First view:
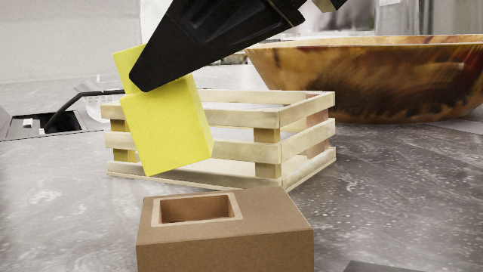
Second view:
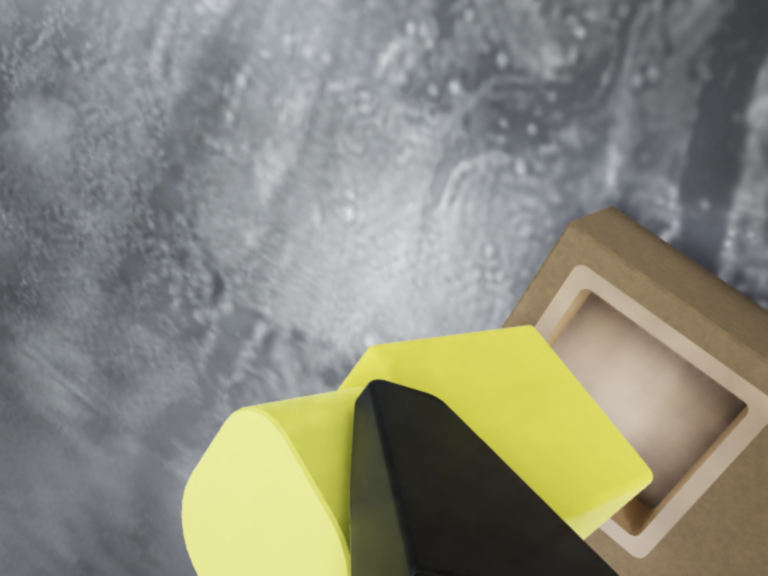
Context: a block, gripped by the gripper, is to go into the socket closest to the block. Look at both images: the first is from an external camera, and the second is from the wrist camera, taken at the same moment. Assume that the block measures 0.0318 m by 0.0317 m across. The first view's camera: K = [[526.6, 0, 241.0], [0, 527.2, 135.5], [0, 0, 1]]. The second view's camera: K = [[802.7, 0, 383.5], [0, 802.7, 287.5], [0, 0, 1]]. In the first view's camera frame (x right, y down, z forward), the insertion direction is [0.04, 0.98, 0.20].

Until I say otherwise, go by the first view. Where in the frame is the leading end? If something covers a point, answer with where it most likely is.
(181, 158)
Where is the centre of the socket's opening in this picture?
(195, 208)
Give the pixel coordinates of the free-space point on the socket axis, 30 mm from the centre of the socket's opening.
(191, 150)
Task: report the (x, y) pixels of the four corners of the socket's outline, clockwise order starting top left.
(160, 200), (227, 194), (235, 217), (158, 224)
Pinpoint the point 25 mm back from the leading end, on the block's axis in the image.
(165, 110)
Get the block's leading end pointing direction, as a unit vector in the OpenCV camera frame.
[0.29, 0.93, 0.21]
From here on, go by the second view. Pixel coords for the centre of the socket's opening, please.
(610, 414)
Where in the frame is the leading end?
(531, 453)
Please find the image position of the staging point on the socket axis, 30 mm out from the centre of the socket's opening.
(553, 475)
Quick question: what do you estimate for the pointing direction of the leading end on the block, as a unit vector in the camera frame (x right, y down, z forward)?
[0.70, -0.04, 0.72]
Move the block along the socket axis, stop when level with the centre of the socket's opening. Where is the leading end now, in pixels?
(583, 403)
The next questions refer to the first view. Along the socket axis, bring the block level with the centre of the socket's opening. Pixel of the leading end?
(185, 210)
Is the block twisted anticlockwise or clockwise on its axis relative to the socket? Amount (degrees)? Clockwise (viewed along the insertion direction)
7° clockwise
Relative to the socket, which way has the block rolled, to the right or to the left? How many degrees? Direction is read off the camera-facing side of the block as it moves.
7° left
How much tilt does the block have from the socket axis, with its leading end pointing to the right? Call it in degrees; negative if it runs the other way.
14
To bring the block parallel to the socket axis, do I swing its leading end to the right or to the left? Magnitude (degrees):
14° left
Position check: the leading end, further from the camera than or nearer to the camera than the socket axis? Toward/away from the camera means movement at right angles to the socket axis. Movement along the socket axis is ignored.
Nearer
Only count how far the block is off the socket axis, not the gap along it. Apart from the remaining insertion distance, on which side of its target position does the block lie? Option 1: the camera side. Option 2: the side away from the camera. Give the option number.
1
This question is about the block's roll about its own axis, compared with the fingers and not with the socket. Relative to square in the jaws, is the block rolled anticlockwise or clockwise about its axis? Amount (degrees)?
1° clockwise
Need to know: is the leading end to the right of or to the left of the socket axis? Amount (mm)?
5.1 mm left
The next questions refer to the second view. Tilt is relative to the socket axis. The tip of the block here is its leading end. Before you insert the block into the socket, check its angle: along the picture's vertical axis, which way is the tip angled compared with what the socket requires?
Down
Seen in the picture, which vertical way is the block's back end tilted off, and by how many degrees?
Up, 8°
